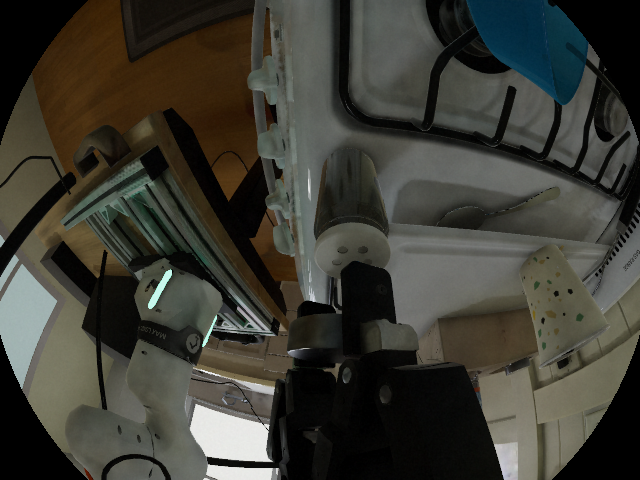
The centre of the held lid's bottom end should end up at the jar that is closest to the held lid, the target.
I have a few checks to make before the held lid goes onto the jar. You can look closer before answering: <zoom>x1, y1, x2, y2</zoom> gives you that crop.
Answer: <zoom>220, 190, 450, 420</zoom>
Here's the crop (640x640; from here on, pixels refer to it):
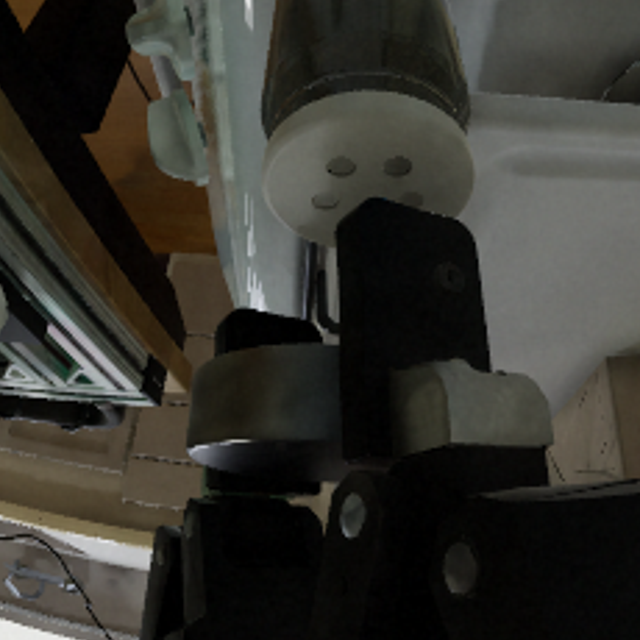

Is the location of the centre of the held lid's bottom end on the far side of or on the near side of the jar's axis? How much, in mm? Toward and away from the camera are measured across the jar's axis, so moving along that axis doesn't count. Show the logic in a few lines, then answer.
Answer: Leading end at (324, 385), jar at (368, 192)
Gap along the axis ≈ 32.1 mm
Pushed straight on, it lands at (330, 234)
Its miss has a component of 41.2 px to the far side
Scale that way ≈ 3.29 px/mm
Offset = 41.2 / 3.29 = 12.5 mm
Answer: far side, 12.5 mm

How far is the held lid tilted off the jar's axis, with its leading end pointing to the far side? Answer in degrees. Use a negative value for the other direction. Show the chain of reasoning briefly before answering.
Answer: Leading end at (324, 385)
10 mm back along its center line: (322, 442)
If it were straight, that would be at (321, 441)
The difference has a component of 2.2 px to the far side
At about 1.85 px/mm, that's 2.2 / 1.85 = 1.2 mm
Its back end leans asin(1.2 / 10) = 7° that way, so its leading end points to the near side
Answer: -7

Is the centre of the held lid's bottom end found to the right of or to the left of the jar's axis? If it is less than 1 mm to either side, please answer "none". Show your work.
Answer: Leading end at (324, 385), jar at (368, 192)
Gap along the axis ≈ 32.1 mm
Pushed straight on, it lands at (330, 234)
Its miss has a component of 37.3 px left
Scale that way ≈ 5.3 px/mm
Offset = 37.3 / 5.3 = 7.0 mm
Answer: left

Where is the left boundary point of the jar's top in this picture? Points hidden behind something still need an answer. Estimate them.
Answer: (260, 192)

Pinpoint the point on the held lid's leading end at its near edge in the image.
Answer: (321, 341)

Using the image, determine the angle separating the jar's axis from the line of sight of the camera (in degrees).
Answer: 50 deg

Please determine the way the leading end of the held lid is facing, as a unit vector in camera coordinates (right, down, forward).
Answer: [0.06, -0.78, 0.62]

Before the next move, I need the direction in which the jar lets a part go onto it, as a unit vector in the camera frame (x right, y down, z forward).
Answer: [0.08, -0.71, 0.70]

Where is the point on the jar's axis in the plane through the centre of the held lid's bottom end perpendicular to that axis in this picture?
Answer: (369, 354)
